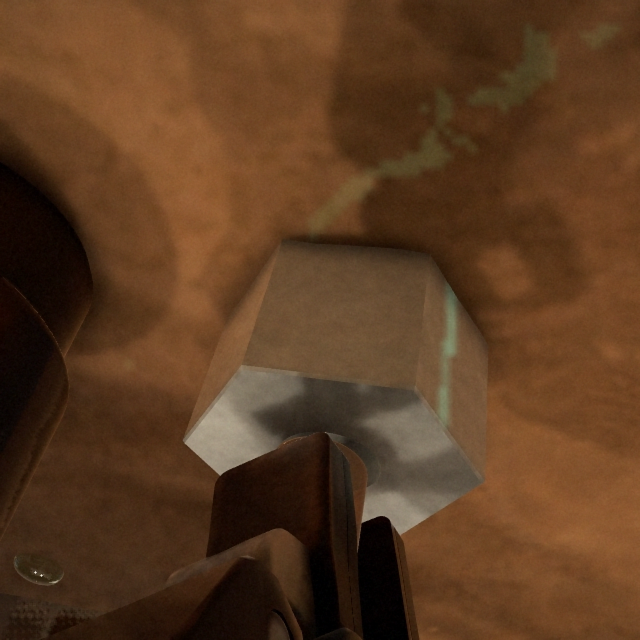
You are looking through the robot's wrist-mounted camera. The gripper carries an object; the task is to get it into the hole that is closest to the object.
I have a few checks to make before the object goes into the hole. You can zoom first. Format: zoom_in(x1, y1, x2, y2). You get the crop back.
zoom_in(150, 330, 400, 580)
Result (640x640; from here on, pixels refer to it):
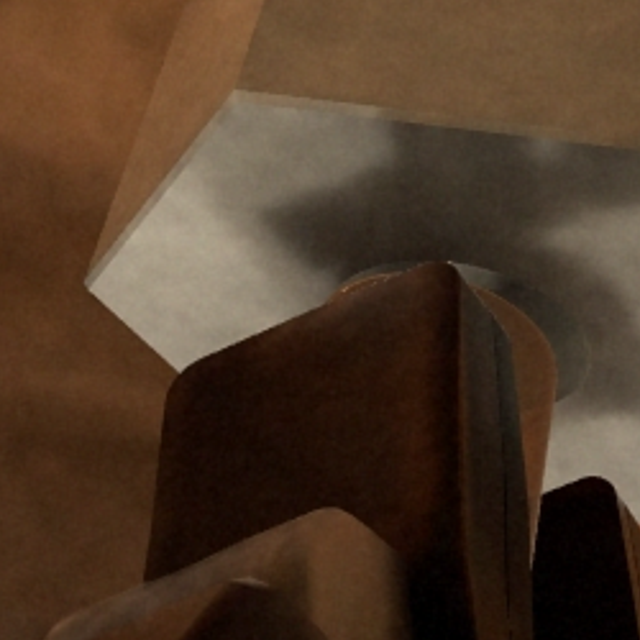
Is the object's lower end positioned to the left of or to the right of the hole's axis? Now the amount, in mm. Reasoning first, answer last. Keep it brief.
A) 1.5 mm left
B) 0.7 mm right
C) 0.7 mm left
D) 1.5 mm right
Leading end at (435,349), hole at (458,340)
Gap along the axis ≈ 2.3 mm
Pushed straight in, it lands at (440,323)
Its miss has a component of 20.6 px to the left
Scale that way ≈ 13.47 px/mm
Offset = 20.6 / 13.47 = 1.5 mm
Answer: A
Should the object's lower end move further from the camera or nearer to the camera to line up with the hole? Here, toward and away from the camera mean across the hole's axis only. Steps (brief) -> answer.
Leading end at (435,349), hole at (458,340)
Gap along the axis ≈ 2.3 mm
Pushed straight in, it lands at (440,323)
Its miss has a component of 12.7 px nearer to the camera
Scale that way ≈ 7.35 px/mm
Offset = 12.7 / 7.35 = 1.7 mm
Answer: further
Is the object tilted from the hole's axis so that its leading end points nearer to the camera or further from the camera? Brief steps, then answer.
Leading end at (435,349)
10 mm back along its center line: (409,462)
If it were straight, that would be at (410,471)
The difference has a component of 7.3 px nearer to the camera
At about 7.09 px/mm, that's 7.3 / 7.09 = 1.0 mm
Its tail end leans asin(1.0 / 10) = 6° that way, so its leading end points further from the camera
Answer: further
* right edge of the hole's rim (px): (591,367)
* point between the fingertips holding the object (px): (413,456)
